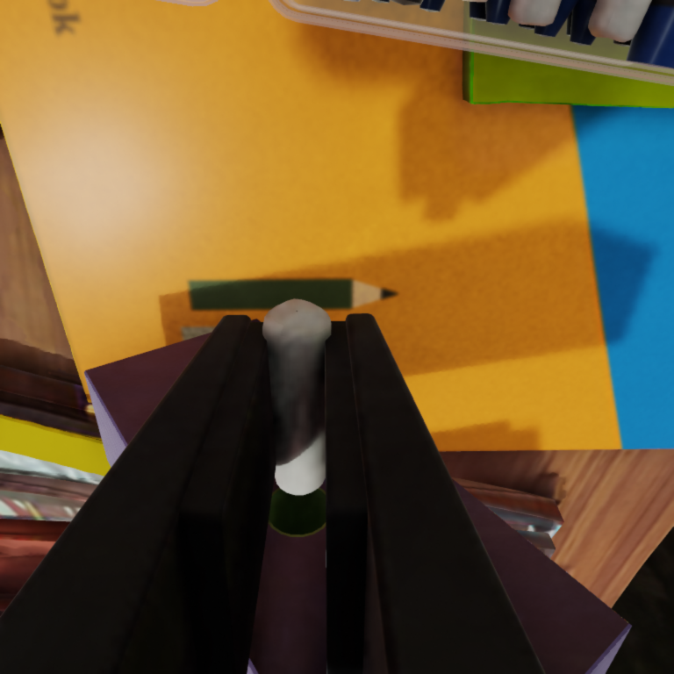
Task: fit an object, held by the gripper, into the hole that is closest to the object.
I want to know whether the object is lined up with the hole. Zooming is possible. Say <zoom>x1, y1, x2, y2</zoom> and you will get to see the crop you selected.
<zoom>70, 270, 440, 640</zoom>
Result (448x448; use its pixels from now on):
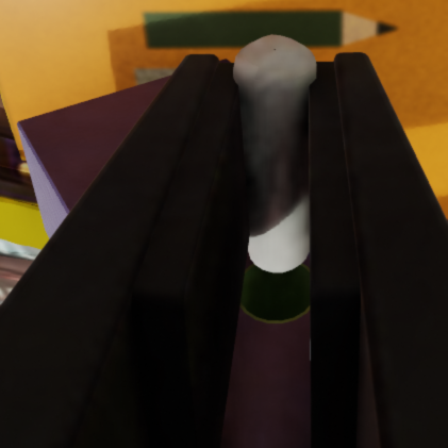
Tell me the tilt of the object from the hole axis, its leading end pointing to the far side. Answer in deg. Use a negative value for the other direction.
1.4
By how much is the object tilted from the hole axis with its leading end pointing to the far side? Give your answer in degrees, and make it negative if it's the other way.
1.4
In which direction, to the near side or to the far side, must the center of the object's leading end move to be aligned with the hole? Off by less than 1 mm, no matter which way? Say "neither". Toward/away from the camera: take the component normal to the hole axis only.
far side
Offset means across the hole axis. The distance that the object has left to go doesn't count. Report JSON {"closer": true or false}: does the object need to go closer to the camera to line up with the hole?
{"closer": false}
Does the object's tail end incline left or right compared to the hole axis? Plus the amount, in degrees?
0.4 degrees left
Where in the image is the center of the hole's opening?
[277, 288]
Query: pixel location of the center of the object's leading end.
[279, 255]
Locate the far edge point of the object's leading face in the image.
[278, 232]
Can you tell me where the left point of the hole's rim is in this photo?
[238, 289]
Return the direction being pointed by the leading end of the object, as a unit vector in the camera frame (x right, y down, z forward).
[-0.03, 0.85, 0.53]
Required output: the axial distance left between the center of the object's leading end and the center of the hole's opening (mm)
10.4
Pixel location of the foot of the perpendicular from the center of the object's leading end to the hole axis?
[276, 236]
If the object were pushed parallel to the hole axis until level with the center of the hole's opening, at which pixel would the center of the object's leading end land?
[279, 307]
